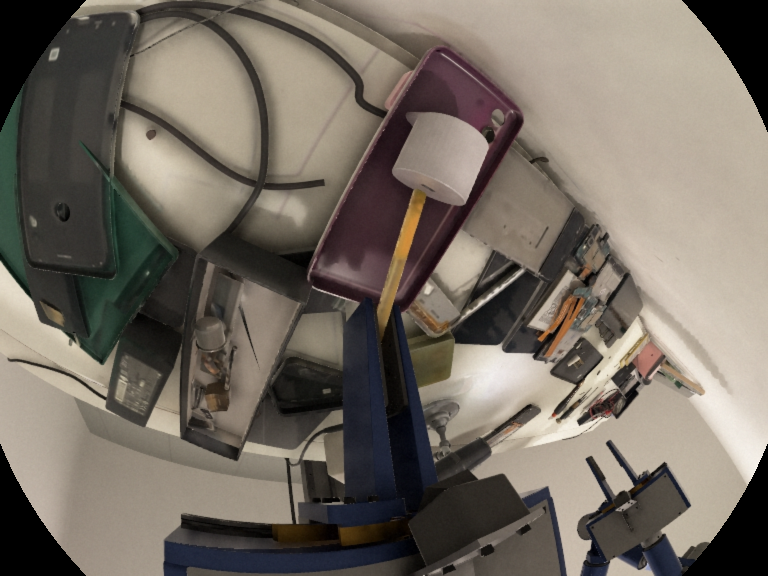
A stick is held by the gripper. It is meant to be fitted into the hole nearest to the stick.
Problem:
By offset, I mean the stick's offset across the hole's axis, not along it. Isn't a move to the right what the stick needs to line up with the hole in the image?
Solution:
Yes
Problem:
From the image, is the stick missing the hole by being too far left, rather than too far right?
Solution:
Yes
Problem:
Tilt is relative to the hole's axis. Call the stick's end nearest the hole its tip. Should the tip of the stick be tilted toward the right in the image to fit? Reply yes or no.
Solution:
yes
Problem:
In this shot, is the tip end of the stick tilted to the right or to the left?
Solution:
It's tilted to the left.
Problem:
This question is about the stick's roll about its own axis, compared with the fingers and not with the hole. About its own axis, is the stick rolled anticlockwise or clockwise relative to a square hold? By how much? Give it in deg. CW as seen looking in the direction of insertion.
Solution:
Hard to tell from this view: probably between 8° anticlockwise and 42° anticlockwise. I'd look again from closer, or from another side.
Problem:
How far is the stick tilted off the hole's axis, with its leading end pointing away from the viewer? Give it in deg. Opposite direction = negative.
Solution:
7
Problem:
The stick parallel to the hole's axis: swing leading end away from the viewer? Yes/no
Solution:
No
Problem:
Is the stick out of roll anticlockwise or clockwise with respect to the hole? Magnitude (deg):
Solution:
Unclear from this view: somewhere between 11° anticlockwise and 45° anticlockwise. A closer look or another angle would help.
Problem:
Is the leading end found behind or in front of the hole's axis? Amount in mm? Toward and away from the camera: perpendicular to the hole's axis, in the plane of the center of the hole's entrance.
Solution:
Behind, 5.7 mm
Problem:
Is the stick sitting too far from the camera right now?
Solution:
Yes
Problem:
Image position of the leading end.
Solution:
[420, 190]
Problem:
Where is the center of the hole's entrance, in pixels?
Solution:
[428, 188]
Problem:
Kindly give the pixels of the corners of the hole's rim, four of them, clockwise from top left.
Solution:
[420, 184], [424, 184], [436, 191], [432, 191]
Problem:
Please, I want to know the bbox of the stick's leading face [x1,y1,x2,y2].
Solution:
[413, 187, 427, 193]
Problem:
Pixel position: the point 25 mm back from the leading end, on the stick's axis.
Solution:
[405, 238]
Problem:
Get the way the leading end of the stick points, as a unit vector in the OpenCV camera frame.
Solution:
[0.30, -0.95, -0.03]
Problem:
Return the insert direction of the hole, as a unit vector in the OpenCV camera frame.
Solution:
[0.41, -0.90, -0.15]
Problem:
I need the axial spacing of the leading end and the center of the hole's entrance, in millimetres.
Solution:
1.5 mm
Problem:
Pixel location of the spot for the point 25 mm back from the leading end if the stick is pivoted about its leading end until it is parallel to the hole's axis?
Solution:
[399, 237]
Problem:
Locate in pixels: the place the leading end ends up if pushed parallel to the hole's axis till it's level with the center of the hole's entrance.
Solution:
[421, 188]
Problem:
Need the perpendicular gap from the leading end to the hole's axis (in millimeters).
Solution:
6.4 mm
